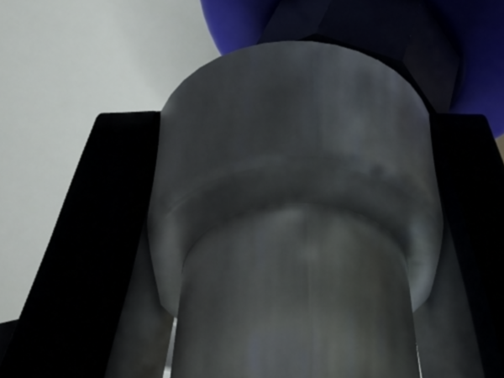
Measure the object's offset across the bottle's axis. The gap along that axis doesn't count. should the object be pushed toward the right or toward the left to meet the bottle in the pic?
toward the right
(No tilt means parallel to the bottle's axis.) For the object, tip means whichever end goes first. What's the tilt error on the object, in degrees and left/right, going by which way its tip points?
16° left
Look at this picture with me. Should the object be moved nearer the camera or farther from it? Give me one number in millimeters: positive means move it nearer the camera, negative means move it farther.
+1.3 mm
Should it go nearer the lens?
Yes
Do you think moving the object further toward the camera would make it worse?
No
